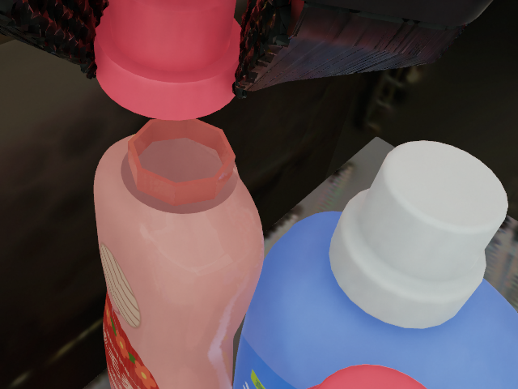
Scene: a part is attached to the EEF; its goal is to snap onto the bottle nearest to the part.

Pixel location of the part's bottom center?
(170, 67)
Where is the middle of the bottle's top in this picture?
(182, 148)
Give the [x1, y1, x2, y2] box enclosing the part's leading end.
[95, 22, 240, 120]
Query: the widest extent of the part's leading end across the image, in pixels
147
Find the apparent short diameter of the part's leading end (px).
97
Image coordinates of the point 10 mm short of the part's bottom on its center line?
(171, 35)
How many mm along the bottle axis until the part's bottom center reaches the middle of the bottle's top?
26.5 mm
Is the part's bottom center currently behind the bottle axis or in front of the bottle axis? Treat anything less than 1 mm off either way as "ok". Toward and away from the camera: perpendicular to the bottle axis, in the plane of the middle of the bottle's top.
ok
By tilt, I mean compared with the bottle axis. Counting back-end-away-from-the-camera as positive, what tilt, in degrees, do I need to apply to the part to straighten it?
6.9 degrees
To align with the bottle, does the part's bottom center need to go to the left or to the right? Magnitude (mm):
4.5 mm right
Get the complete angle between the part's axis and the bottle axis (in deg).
6.9
